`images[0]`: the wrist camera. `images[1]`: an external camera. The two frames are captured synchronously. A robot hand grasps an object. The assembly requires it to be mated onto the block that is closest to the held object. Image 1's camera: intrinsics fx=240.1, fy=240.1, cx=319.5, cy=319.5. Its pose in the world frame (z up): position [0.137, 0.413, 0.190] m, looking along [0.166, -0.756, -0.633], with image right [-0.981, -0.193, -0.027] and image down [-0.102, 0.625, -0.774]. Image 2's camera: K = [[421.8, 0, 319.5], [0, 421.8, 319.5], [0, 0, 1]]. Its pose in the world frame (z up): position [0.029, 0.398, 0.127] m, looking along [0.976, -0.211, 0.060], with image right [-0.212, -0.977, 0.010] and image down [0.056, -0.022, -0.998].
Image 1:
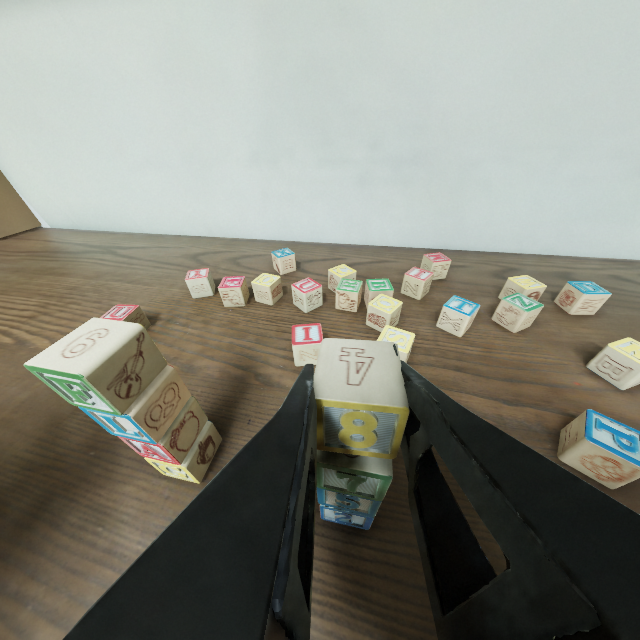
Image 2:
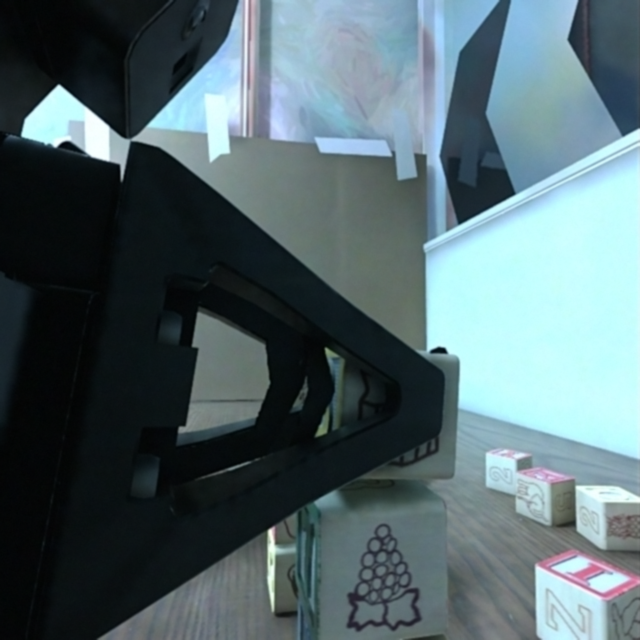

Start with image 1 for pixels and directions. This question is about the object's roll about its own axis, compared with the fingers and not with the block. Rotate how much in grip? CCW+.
+8.1°
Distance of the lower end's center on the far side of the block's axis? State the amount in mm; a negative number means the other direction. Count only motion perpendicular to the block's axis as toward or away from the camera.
+2.3
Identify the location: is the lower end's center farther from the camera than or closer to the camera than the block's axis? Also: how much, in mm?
farther, 2.3 mm
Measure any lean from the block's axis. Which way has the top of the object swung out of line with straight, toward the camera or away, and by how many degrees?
Away from the camera, 4.7°
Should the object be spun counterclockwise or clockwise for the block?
Clockwise
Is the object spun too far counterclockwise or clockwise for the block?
Counterclockwise
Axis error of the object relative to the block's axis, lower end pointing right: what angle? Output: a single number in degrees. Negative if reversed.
+1.8
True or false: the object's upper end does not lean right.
true
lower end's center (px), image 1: (354,418)
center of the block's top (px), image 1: (355,429)
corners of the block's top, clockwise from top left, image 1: (327,392), (390,402), (392,477), (313,461)
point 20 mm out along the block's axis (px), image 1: (358,402)
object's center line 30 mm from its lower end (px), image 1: (358,366)
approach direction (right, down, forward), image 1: [0.03, 0.77, 0.63]
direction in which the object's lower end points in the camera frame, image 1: [0.04, 0.83, 0.56]
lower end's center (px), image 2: (372,465)
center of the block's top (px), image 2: (364,483)
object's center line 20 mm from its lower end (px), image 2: (377,387)
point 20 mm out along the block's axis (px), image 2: (364,404)
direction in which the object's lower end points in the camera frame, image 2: [-0.08, 0.99, -0.10]
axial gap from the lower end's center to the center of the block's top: 4.3 mm
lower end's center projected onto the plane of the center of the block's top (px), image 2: (371,481)
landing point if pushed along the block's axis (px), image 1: (354,423)
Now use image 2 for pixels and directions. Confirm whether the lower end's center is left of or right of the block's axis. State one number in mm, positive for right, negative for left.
+2.0
